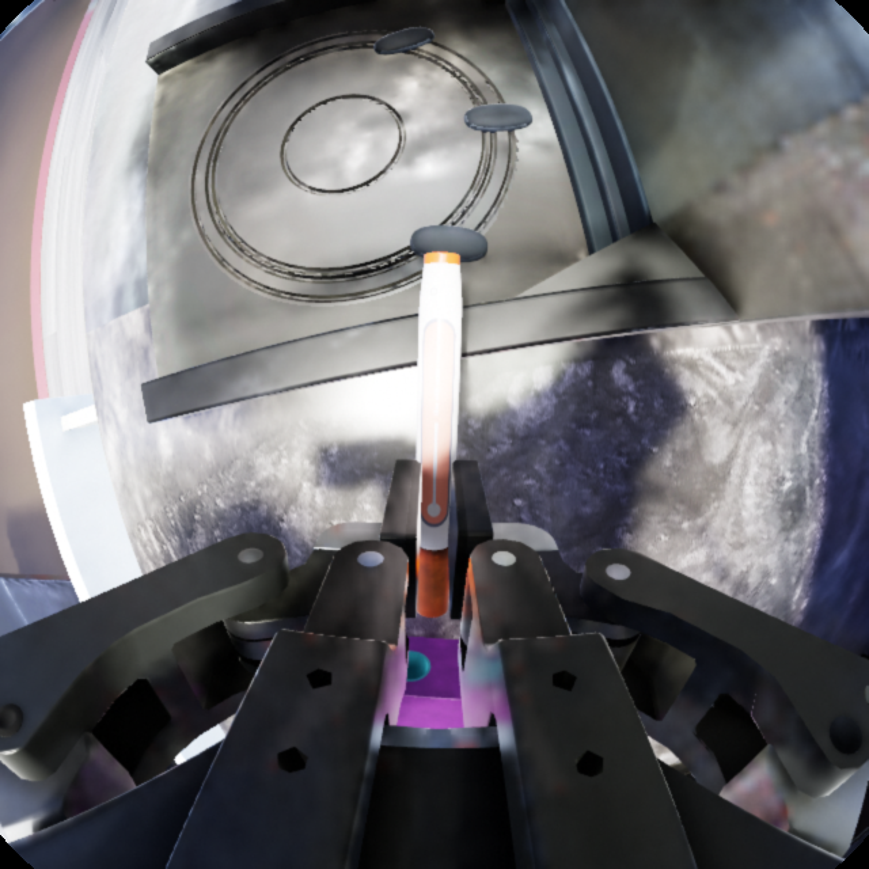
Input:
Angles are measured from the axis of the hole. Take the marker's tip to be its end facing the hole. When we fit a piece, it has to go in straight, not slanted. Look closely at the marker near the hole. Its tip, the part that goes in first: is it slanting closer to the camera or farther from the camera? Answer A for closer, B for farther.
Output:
A
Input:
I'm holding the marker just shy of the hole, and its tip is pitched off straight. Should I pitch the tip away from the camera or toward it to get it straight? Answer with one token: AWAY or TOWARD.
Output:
AWAY
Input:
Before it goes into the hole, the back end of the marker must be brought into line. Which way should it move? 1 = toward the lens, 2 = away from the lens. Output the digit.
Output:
1
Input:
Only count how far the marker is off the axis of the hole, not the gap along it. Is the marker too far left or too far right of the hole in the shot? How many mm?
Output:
Right, 7.0 mm
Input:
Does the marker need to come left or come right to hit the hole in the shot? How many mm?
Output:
Left, 7.0 mm
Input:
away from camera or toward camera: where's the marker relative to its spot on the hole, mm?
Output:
away from camera, 3.7 mm
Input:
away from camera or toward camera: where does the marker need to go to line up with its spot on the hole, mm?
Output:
toward camera, 3.7 mm
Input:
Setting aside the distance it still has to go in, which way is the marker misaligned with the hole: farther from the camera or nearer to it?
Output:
Farther
